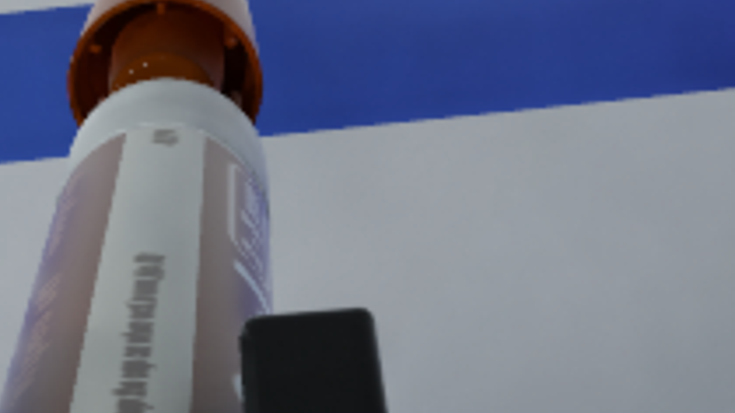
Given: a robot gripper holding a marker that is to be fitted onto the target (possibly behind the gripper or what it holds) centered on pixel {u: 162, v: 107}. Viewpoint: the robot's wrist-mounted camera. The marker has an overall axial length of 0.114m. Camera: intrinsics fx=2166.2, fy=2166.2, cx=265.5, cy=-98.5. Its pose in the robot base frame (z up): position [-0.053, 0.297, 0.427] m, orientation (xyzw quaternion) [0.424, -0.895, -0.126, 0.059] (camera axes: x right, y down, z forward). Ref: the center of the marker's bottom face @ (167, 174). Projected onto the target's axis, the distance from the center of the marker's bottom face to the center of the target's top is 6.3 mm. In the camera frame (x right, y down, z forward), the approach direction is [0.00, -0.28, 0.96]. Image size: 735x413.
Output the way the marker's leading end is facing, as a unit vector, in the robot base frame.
[-0.10, 0.10, -0.99]
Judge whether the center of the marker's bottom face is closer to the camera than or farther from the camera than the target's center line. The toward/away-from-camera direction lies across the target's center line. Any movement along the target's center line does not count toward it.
farther
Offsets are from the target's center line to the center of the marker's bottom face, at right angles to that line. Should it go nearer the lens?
Yes
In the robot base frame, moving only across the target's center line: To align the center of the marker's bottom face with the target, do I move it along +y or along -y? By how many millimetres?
1.9 mm -y
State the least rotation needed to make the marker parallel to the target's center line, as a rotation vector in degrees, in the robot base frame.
[-6, -6, 0]
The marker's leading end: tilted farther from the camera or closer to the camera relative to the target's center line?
farther
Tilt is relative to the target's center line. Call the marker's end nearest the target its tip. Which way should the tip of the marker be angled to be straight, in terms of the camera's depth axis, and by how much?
Toward the camera, 8°
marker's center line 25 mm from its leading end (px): (158, 260)
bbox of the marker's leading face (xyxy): [68, 77, 267, 271]
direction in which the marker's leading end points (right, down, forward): [-0.02, -0.14, 0.99]
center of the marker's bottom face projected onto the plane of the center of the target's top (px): (170, 147)
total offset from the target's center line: 3.9 mm
